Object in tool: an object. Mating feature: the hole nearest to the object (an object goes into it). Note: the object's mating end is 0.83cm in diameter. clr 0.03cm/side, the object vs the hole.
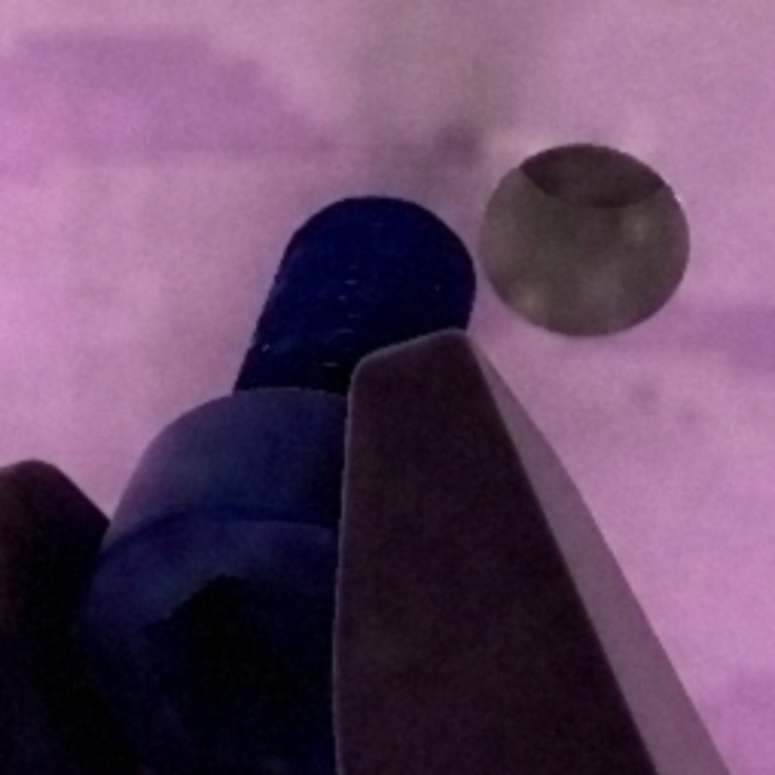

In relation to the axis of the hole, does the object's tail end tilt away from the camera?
Yes

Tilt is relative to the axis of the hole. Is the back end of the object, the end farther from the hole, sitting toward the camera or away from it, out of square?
Away from it

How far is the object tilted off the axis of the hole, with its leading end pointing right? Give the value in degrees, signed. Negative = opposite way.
1

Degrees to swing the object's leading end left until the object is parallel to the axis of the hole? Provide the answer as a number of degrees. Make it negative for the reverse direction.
1

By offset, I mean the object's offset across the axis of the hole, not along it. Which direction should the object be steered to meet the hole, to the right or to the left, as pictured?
It should be steered to the right.

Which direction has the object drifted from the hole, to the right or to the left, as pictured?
It has drifted to the left.
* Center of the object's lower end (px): (379, 278)
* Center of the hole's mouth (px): (583, 243)
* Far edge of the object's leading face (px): (364, 362)
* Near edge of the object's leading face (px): (395, 191)
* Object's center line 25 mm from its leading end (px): (269, 609)
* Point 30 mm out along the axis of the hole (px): (536, 608)
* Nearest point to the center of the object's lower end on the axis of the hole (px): (576, 295)
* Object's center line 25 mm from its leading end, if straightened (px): (292, 589)
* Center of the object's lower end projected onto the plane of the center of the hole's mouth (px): (394, 226)
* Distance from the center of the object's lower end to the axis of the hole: 8.3 mm
